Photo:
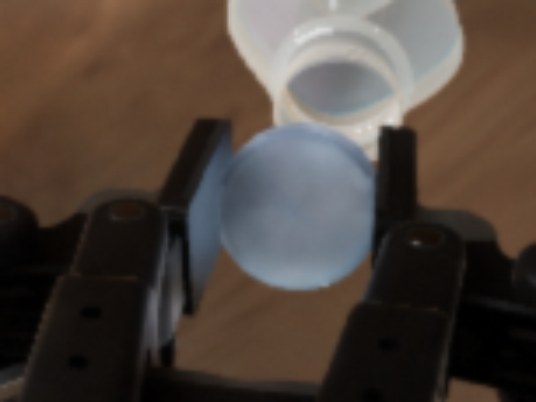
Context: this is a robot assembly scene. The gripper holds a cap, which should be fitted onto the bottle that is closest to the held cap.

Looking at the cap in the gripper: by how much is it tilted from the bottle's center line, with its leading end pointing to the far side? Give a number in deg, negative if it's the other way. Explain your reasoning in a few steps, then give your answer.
Leading end at [302, 198]
10 mm back along its center line: [298, 207]
If it were straight, that would be at [298, 226]
The difference has a component of 16.4 px to the near side
At about 4.33 px/mm, that's 16.4 / 4.33 = 3.8 mm
Its rear end leans asin(3.8 / 10) = 22° that way, so its leading end points to the far side
Answer: 22
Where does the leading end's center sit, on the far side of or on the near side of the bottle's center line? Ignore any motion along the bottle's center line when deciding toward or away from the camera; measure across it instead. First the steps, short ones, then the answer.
Leading end at [302, 198], bottle at [337, 115]
Gap along the axis ≈ 13.6 mm
Pushed straight on, it lands at [307, 164]
Its miss has a component of 52.3 px to the far side
Scale that way ≈ 4.14 px/mm
Offset = 52.3 / 4.14 = 12.6 mm
Answer: far side
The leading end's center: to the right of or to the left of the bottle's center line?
left
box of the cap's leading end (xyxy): [225, 122, 381, 272]
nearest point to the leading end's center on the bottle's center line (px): [334, 147]
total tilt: 22°
